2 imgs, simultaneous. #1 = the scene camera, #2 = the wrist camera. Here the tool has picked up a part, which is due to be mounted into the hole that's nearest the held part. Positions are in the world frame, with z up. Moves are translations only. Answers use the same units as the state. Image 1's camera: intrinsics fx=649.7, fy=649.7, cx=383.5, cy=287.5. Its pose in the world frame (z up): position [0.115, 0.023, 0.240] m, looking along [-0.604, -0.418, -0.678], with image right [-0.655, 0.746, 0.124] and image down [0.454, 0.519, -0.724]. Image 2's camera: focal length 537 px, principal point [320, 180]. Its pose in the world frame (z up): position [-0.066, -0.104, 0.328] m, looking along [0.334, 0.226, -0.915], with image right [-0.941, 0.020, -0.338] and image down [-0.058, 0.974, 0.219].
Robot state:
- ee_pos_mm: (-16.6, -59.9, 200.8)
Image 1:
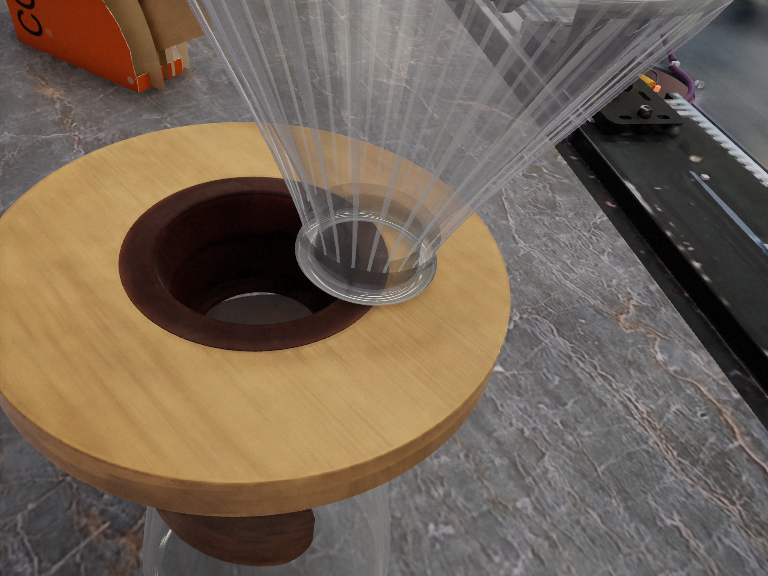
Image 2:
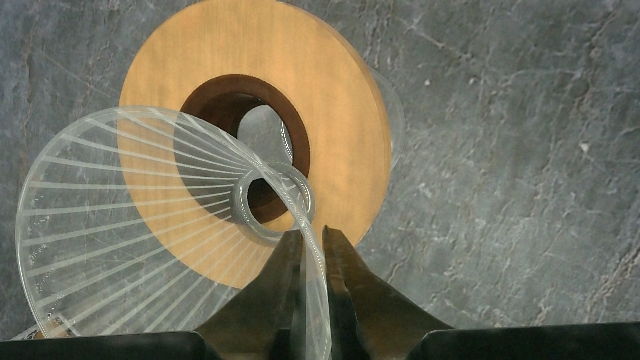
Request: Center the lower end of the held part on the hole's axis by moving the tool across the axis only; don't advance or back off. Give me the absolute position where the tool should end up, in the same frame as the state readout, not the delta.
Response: (0.1, -78.8, 200.8)
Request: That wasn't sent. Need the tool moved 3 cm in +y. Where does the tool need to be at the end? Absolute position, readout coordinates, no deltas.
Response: (-16.6, -29.9, 200.8)
